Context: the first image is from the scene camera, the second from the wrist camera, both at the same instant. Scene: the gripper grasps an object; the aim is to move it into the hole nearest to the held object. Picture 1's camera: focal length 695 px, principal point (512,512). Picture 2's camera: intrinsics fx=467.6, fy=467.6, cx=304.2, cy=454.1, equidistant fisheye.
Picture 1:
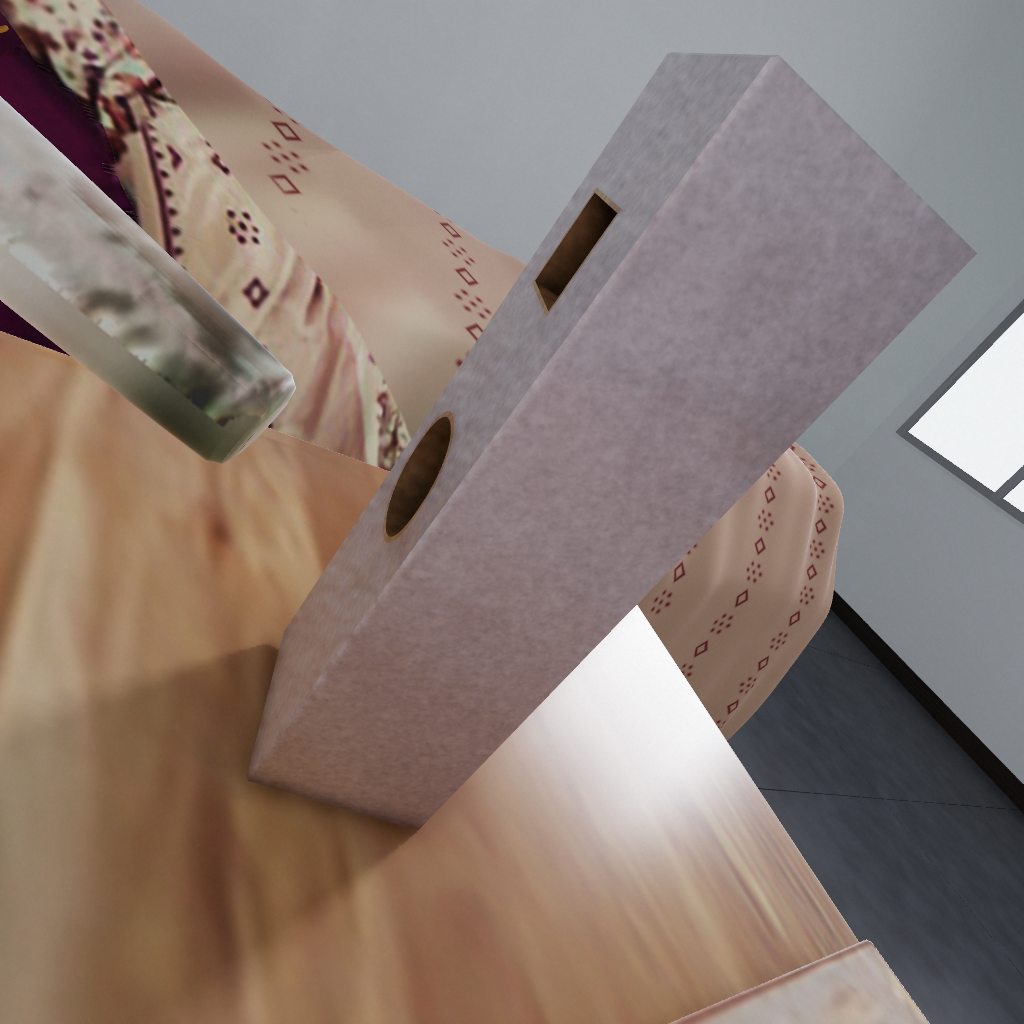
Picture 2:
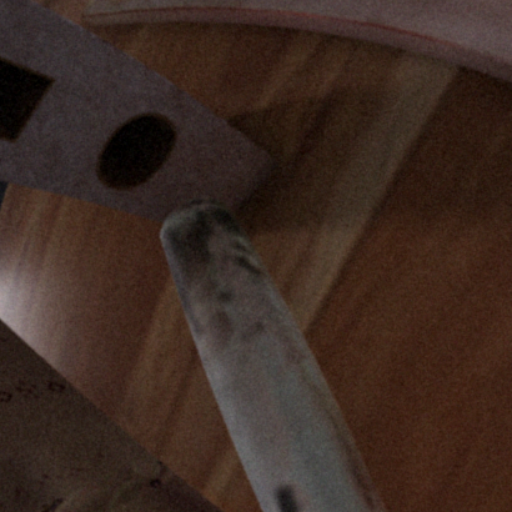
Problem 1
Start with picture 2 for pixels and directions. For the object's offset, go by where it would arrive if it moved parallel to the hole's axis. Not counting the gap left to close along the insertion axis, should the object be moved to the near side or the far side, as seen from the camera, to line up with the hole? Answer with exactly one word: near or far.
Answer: near
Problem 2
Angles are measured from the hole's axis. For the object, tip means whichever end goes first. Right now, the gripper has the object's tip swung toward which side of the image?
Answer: Right
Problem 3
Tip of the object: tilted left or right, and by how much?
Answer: Right by 15.3°
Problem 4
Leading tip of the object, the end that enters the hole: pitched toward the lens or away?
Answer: Away
